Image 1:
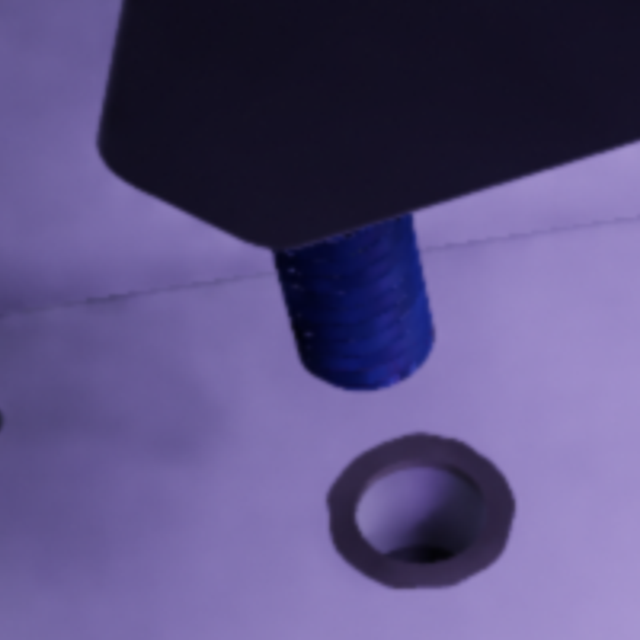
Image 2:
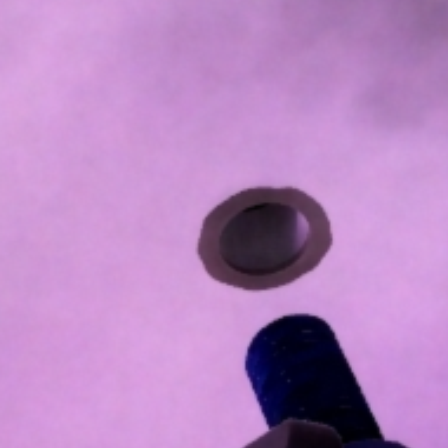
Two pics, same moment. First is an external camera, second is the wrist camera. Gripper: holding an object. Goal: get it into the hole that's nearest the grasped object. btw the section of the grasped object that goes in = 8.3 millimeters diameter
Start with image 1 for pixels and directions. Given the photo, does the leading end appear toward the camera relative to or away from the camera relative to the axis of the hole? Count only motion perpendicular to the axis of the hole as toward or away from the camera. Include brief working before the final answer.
Image 1: leading end at (367, 344), hole at (421, 510)
Image 2: leading end at (289, 350), hole at (264, 239)
Let g be the gap along the axis, d the offset away from image 1's camera, and s the offset to the right in image 1
s ≈ -3.3 mm
In image 1 it looks 9.8 mm out along the axis: 0.6 g + 0.8 d + 0.01 s = 9.8
In image 2 it looks -0.5 mm across the axis (right is positive): 0.9 d - 0.44 s = -0.5
Solving: g = 19.3 mm, d = -2.2 mm
Answer: Toward
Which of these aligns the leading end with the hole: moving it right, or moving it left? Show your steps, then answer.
Leading end at (367, 344), hole at (421, 510)
Gap along the axis ≈ 19.2 mm
Pushed straight in, it lands at (372, 537)
Its miss has a component of 49.4 px left
Scale that way ≈ 14.96 px/mm
Offset = 49.4 / 14.96 = 3.3 mm
Answer: Right
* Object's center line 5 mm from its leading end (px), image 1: (353, 287)
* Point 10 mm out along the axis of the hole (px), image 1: (421, 415)
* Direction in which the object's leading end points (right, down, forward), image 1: [0.19, 0.56, 0.81]
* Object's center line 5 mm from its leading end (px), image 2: (303, 384)
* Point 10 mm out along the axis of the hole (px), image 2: (284, 309)
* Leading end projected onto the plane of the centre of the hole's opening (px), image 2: (250, 210)
